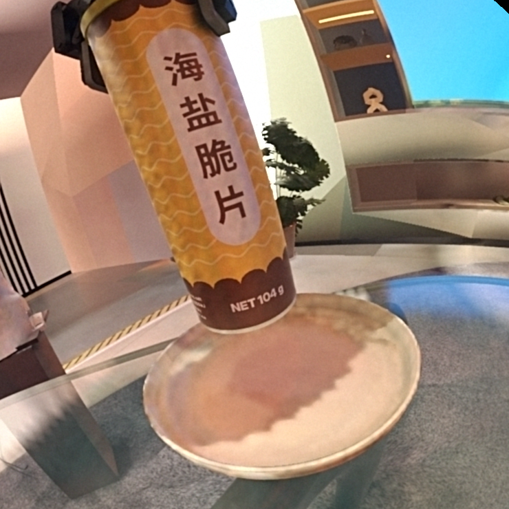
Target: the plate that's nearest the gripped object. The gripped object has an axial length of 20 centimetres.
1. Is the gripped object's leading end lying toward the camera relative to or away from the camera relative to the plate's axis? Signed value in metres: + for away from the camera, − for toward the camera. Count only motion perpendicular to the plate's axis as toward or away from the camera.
0.0082
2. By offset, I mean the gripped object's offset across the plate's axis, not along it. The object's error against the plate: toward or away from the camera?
Away
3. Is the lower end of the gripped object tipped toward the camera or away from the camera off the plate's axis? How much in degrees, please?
Away, 7°
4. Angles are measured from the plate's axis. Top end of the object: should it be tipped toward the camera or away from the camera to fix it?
away
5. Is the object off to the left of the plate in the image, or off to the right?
It's off to the left.
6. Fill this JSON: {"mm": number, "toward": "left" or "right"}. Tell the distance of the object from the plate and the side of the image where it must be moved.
{"mm": 13.2, "toward": "right"}
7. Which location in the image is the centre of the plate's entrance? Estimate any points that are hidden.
[276, 350]
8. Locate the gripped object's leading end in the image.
[246, 302]
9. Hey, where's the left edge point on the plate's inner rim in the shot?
[150, 374]
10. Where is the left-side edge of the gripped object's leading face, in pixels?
[198, 315]
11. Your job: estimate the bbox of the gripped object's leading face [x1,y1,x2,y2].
[199, 277, 296, 334]
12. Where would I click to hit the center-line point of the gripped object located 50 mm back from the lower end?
[225, 232]
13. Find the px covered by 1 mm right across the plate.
1.4
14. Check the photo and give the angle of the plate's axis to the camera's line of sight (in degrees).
57°
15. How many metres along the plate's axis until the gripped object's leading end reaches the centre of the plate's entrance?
0.0368 m
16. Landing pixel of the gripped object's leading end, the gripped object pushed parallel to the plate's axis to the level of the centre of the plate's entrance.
[257, 348]
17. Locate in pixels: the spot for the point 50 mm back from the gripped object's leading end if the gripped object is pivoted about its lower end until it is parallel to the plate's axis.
[228, 229]
